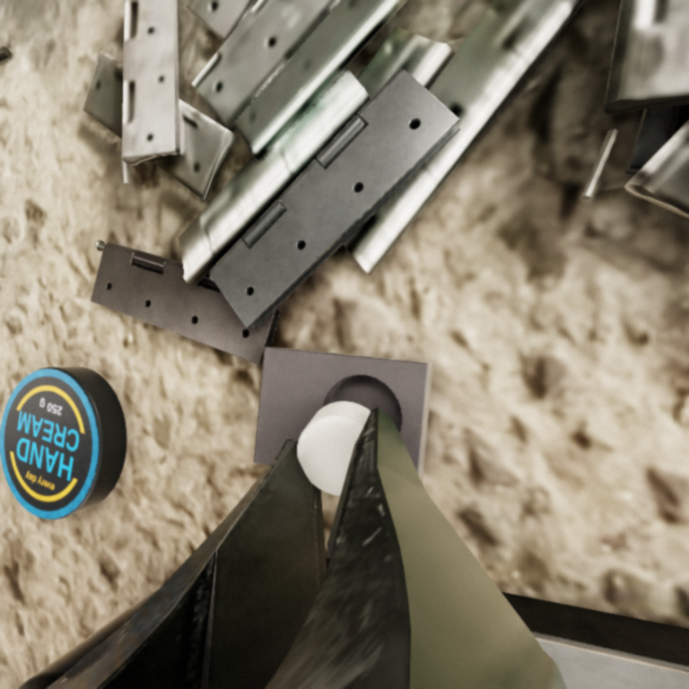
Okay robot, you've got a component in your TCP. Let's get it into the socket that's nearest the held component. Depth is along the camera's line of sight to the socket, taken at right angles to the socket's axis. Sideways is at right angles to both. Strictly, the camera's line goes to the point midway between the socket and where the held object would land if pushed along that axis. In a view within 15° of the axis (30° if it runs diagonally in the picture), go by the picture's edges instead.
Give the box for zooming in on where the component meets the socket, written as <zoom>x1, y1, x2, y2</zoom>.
<zoom>240, 360, 430, 550</zoom>
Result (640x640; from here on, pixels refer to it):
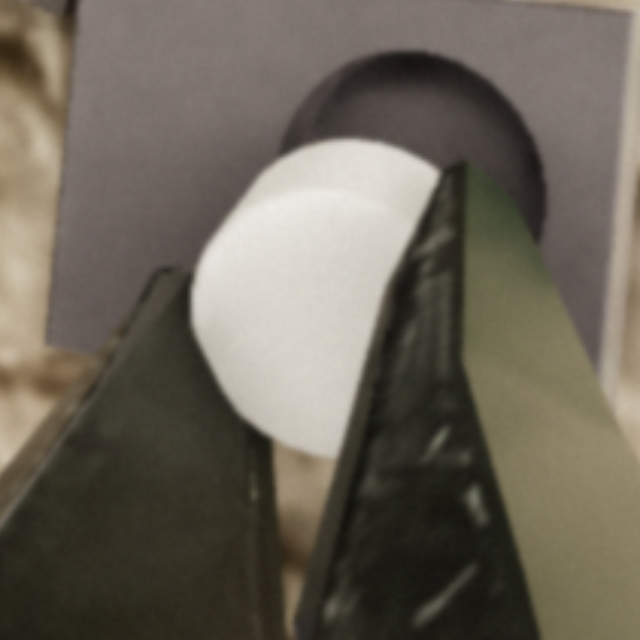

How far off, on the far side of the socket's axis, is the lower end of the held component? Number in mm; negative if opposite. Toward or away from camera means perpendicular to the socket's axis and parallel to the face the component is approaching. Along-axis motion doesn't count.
7
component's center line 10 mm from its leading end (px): (340, 306)
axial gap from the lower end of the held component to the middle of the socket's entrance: 6 mm

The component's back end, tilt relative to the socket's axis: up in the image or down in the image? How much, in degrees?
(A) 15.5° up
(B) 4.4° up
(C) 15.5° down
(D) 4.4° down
C

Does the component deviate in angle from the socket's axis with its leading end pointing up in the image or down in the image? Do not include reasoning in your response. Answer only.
up
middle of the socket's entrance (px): (405, 191)
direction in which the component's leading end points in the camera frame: [0.22, -0.21, 0.95]
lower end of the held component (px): (361, 262)
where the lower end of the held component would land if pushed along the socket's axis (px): (377, 251)
